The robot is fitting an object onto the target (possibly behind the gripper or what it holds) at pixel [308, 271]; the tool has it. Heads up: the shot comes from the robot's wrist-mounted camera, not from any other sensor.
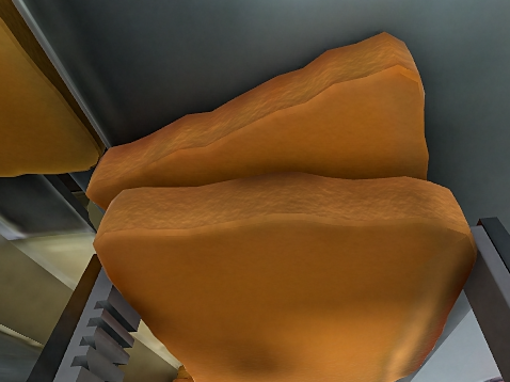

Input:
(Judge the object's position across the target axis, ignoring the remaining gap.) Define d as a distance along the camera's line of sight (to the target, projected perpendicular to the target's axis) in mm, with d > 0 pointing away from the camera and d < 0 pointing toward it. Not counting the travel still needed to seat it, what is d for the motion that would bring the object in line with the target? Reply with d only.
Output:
-10
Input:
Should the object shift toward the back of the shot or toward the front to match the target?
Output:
Toward the front
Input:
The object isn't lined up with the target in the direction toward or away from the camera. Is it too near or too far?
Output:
Too far
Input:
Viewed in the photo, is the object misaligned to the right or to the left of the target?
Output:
Left
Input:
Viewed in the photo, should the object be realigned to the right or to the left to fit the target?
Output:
Right
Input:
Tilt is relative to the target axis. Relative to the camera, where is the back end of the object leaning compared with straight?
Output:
Toward the camera
